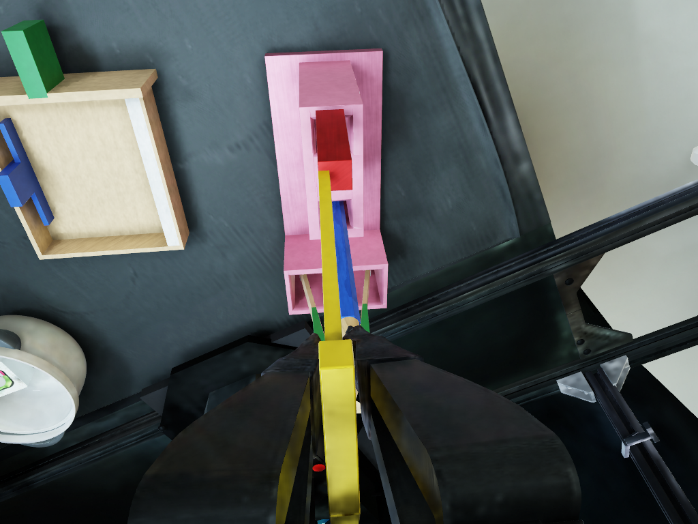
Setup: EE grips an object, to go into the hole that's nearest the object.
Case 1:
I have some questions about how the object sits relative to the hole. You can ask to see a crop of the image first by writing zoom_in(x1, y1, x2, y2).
zoom_in(280, 80, 400, 200)
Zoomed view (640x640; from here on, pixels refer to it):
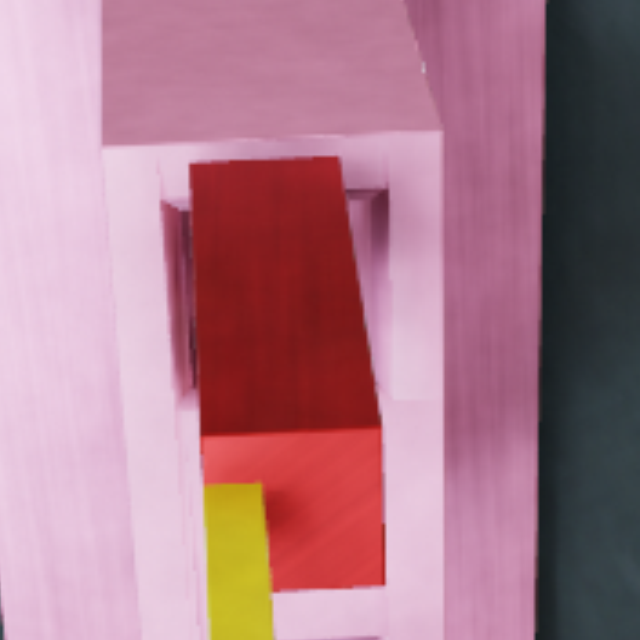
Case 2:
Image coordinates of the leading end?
x=267, y=230
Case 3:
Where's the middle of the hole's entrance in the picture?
x=279, y=302
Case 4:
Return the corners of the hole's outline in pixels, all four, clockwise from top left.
x=165, y=203, x=384, y=192, x=387, y=395, x=179, y=407
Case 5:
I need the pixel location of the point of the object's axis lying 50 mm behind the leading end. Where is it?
x=289, y=458
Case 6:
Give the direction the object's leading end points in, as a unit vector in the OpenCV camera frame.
[-0.07, -0.61, 0.79]
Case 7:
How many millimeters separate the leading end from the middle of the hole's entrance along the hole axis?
1.0 mm
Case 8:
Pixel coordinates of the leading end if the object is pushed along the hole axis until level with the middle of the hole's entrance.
x=266, y=226
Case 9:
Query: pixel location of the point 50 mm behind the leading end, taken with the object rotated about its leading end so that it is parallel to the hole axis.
x=296, y=446
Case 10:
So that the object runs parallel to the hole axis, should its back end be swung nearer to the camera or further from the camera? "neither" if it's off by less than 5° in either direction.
neither
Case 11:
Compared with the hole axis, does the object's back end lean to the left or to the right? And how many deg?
left, 1°
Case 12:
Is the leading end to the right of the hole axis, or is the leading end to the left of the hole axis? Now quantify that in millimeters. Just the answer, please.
left, 0.2 mm
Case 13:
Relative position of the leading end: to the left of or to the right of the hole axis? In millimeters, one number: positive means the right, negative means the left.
-0.2
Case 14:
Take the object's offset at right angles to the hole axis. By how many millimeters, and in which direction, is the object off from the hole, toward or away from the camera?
8.1 mm toward the camera
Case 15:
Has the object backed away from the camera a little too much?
No
